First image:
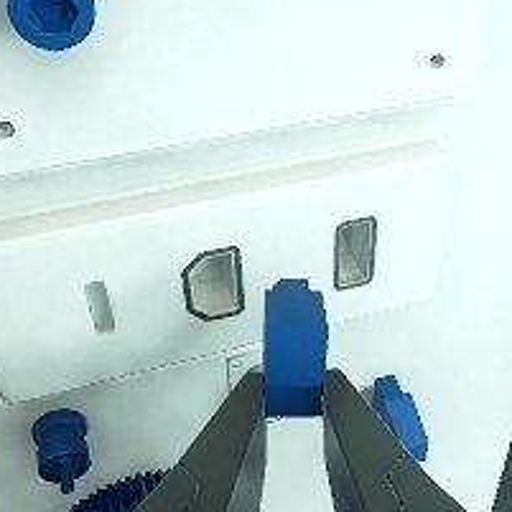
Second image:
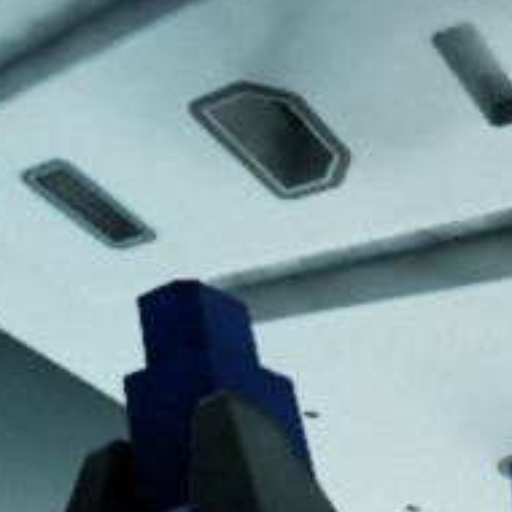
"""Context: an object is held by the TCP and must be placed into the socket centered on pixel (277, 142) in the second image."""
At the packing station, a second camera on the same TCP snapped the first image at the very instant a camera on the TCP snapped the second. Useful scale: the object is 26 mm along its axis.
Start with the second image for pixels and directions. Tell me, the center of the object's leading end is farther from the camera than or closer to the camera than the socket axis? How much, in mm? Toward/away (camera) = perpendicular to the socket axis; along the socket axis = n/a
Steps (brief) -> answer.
The second image: leading end at (197, 303), socket at (277, 142)
The first image: leading end at (289, 310), socket at (213, 286)
Let g be the gap along the axis, d the offset away from the second image's camera, and s the offset to the right in the second image
s ≈ -5.9 mm
In the second image it looks 22.8 mm out along the axis: 0.77 g + 0.64 d + 0.02 s = 22.8
In the first image it looks 11.0 mm out along the axis: 0.69 g - 0.43 d - 0.59 s = 11.0
Solving: g = 19.0 mm, d = 13.0 mm
So: farther, 13.0 mm
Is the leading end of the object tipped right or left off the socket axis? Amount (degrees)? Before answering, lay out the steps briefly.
Leading end at (197, 303)
10 mm back along its center line: (211, 376)
If it were straight, that would be at (181, 373)
The difference has a component of 29.4 px right
At about 8.04 px/mm, that's 29.4 / 8.04 = 3.7 mm
Its tail end leans asin(3.7 / 10) = 22° that way, so its leading end points left
So: left, 22 degrees
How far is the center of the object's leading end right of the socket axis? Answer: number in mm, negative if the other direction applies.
-5.9
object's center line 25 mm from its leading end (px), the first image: (295, 370)
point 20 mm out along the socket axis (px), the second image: (253, 271)
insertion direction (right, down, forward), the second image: [0.22, -0.78, 0.58]
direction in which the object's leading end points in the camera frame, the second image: [-0.15, -0.82, 0.55]
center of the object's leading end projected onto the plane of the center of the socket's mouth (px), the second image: (224, 189)
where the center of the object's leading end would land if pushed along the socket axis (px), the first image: (265, 258)
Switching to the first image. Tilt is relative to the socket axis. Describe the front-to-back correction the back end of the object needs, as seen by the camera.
Leaning away from the camera
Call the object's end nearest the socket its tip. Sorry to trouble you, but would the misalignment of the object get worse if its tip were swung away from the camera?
Yes
